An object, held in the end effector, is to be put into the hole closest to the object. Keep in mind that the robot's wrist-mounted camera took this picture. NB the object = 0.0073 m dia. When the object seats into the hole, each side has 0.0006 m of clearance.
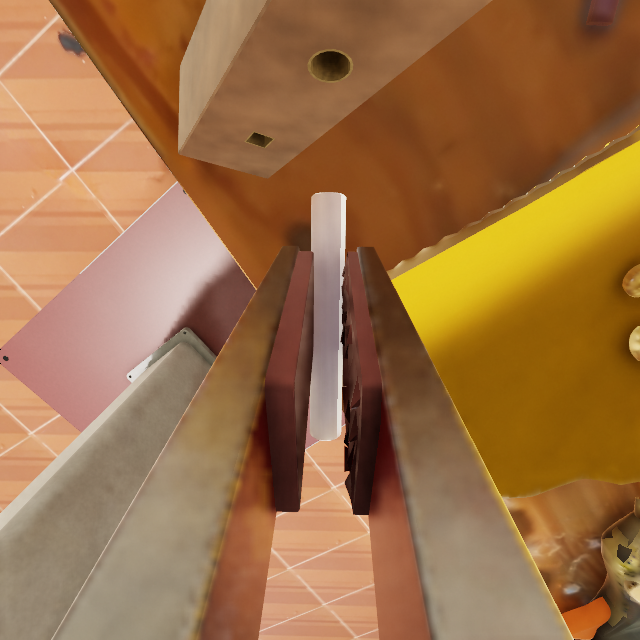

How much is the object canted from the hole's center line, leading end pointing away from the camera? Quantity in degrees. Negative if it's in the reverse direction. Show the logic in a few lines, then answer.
If it were straight, the object would be seen about 69° from end-on
It's seen about 80° from end-on
Its tail end leans 80 - 69 = 11° farther from the camera, so its leading end points closer to the camera
Final answer: -11
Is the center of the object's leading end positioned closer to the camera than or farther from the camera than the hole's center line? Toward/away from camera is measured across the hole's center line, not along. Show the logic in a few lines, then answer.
Leading end at (328, 195), hole at (330, 67)
Gap along the axis ≈ 26.4 mm
Pushed straight in, it lands at (329, 72)
Its miss has a component of 5.5 px farther from the camera
Scale that way ≈ 3.48 px/mm
Offset = 5.5 / 3.48 = 1.6 mm
Final answer: Farther
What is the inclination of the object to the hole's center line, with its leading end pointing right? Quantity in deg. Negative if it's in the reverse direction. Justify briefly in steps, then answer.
Leading end at (328, 195)
50 mm back along its center line: (325, 420)
If it were straight, that would be at (327, 436)
The difference has a component of 2.3 px left
At about 4.6 px/mm, that's 2.3 / 4.6 = 0.5 mm
Its tail end leans asin(0.5 / 50) = 1° that way, so its leading end points right
Final answer: 1
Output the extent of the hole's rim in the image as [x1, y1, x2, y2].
[310, 51, 350, 81]
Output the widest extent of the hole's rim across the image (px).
40
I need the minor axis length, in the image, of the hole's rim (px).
30
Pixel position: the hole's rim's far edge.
(330, 81)
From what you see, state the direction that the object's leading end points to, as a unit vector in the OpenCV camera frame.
[0.01, -0.99, -0.16]
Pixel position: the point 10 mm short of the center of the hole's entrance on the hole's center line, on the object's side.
(330, 113)
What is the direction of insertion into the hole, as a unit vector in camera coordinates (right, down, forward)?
[0.01, -1.00, 0.04]
